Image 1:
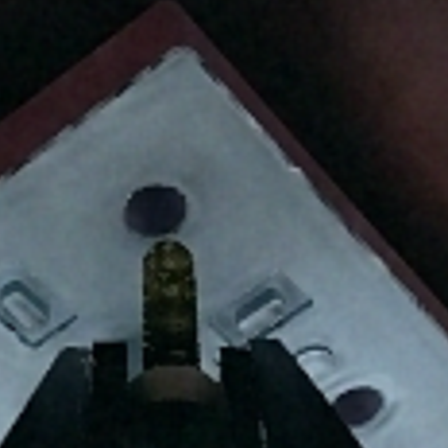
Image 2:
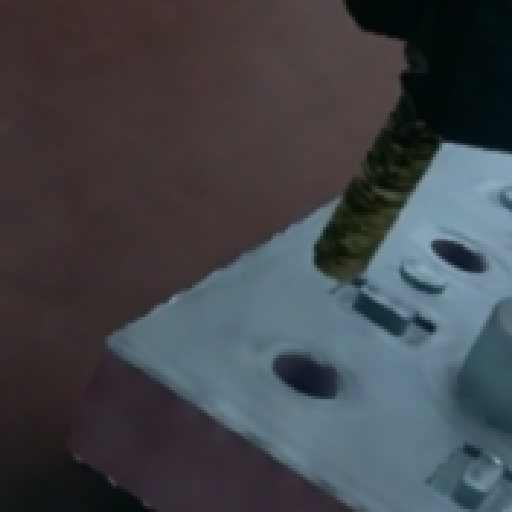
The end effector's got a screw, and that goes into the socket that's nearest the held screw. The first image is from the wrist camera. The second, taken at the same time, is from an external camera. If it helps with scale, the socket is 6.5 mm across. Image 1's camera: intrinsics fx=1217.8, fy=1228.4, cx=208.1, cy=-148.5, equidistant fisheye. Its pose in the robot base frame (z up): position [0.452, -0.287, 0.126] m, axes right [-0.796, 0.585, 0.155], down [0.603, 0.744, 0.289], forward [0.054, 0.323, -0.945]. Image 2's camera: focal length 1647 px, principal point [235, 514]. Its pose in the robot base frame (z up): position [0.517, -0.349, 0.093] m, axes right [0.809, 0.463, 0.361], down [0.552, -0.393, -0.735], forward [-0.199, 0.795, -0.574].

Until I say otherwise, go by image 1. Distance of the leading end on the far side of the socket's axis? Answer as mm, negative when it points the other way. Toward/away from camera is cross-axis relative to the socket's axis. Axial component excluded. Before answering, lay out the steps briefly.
Image 1: leading end at [167, 254], socket at [155, 213]
Image 2: leading end at [332, 269], socket at [307, 373]
Let g be the gap along the axis, d the offset away from image 1's camera, and s the offset to the right in image 1
s ≈ 0.3 mm
In image 1 it looks 4.1 mm out along the axis: 0.56 g + 0.83 d = 4.1
In image 2 it looks 8.9 mm out along the axis: 0.87 g + 0.37 d + 0.33 s = 8.9
Solving: g = 11.2 mm, d = -2.6 mm
Final answer: -2.6

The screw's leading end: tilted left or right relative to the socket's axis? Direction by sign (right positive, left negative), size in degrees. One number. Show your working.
Leading end at [167, 254]
20 mm back along its center line: [172, 398]
If it were straight, that would be at [199, 394]
The difference has a component of 27.2 px left
At about 12.34 px/mm, that's 27.2 / 12.34 = 2.2 mm
Its rear end leans asin(2.2 / 20) = 6° that way, so its leading end points right
Final answer: 6
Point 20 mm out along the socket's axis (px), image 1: [182, 334]
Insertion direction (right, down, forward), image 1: [-0.15, -0.29, 0.94]
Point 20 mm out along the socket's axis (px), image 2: [400, 184]
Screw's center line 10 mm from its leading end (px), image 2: [387, 176]
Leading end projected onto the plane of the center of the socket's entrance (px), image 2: [282, 372]
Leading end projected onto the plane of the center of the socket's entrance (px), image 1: [153, 191]
